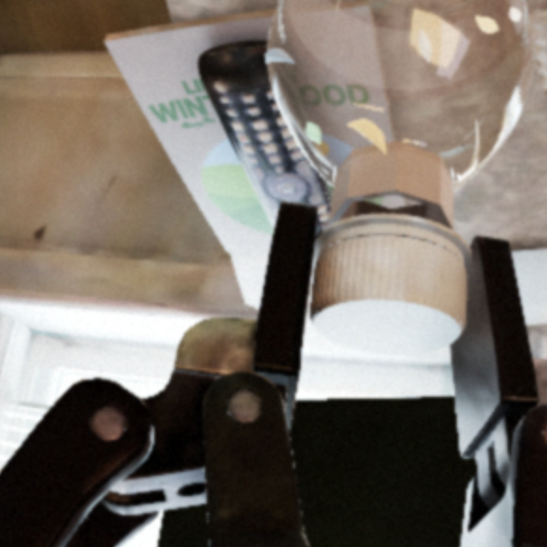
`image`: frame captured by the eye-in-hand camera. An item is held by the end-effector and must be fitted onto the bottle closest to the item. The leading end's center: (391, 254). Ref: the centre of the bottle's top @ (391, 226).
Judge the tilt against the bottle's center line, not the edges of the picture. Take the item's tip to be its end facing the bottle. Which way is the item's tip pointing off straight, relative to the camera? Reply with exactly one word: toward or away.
toward
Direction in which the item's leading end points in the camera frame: [0.04, -0.87, 0.49]

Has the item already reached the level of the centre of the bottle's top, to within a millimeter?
No
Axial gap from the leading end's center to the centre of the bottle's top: 6 mm
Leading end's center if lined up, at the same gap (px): (389, 254)
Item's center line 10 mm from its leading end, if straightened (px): (389, 300)
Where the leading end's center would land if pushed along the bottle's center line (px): (393, 226)
